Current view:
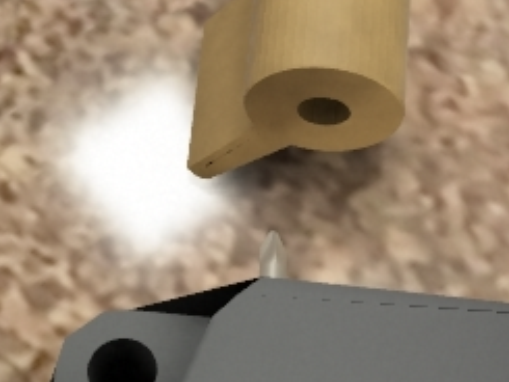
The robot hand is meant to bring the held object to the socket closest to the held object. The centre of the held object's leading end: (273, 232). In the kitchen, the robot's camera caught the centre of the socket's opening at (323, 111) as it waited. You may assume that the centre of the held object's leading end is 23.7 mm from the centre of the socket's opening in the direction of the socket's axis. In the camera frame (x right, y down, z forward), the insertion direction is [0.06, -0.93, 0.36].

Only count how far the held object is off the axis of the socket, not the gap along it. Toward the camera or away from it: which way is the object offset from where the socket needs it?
Away
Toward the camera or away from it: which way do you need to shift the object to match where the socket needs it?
Toward
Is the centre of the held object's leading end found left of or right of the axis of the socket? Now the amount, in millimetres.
Left, 8 mm
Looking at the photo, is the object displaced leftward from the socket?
Yes
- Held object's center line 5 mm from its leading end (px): (273, 251)
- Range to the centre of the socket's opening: 23.4 cm
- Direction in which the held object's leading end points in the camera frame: [-0.03, -0.79, 0.61]
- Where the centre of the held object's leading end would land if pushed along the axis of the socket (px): (283, 123)
